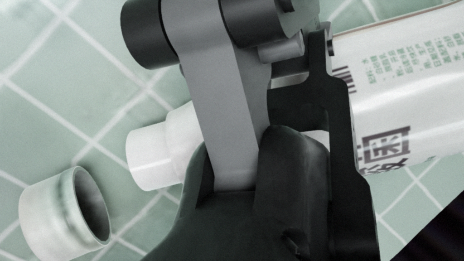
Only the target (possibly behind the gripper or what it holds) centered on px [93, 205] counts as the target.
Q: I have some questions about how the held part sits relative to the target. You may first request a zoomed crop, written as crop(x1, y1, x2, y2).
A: crop(20, 71, 210, 261)
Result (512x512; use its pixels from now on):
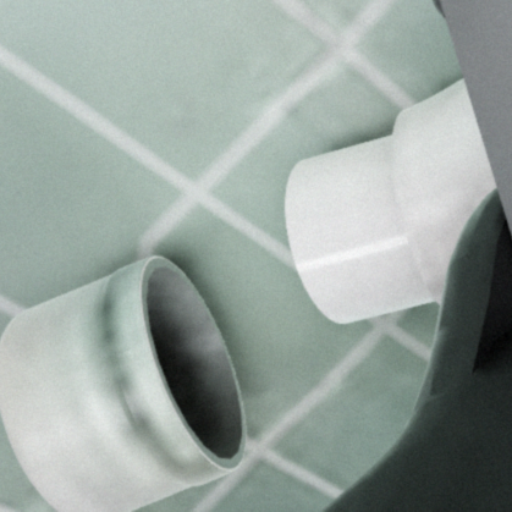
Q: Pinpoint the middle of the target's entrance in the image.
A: [197, 361]
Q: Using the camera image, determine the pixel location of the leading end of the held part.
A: [328, 240]
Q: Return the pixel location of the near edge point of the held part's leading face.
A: [290, 249]
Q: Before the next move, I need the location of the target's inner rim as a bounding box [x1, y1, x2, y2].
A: [146, 266, 242, 459]
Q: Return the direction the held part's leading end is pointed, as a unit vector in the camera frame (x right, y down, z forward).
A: [-0.96, 0.26, 0.14]
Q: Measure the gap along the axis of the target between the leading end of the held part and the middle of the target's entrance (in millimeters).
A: 25.6 mm
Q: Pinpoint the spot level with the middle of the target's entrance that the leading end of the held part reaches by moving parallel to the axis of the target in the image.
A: [187, 296]
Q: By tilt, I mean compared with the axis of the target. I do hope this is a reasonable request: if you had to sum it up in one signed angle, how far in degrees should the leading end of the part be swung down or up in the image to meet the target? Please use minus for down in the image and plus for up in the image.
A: -7°
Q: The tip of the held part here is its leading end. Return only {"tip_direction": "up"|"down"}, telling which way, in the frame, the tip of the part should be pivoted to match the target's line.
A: {"tip_direction": "down"}
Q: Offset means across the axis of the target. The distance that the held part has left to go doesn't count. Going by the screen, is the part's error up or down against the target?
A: The error is up on the screen.
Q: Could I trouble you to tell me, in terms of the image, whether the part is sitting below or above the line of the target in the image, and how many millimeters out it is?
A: Above, 10.7 mm
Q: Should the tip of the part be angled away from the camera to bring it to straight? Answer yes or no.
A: no
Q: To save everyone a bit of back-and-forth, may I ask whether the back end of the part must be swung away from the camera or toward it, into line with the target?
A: Away
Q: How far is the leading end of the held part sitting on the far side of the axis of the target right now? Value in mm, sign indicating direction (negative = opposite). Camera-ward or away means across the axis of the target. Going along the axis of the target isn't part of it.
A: 8.2
